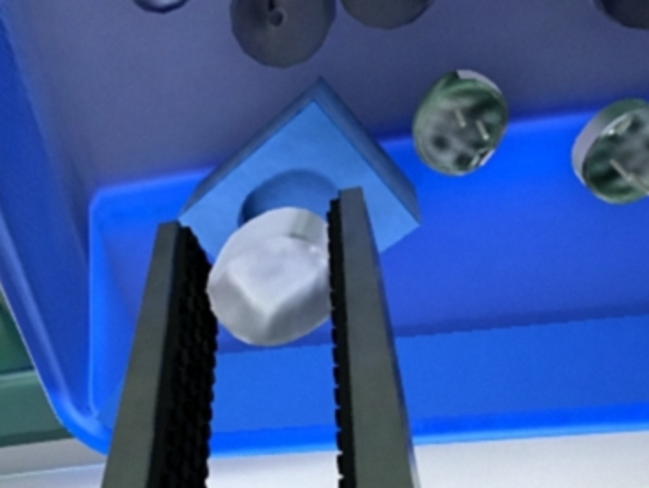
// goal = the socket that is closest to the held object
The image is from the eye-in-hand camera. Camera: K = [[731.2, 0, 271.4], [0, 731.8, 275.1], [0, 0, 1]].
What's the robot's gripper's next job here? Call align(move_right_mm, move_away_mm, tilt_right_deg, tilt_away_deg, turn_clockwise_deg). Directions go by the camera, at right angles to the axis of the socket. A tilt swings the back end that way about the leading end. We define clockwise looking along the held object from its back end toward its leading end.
align(-0.2, 4.6, 1, 0, 0)
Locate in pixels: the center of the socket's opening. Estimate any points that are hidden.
[292, 219]
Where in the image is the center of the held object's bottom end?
[281, 262]
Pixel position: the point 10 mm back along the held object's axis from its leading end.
[275, 282]
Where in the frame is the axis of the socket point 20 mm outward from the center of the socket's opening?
[284, 249]
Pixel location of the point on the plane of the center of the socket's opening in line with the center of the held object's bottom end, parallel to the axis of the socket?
[296, 204]
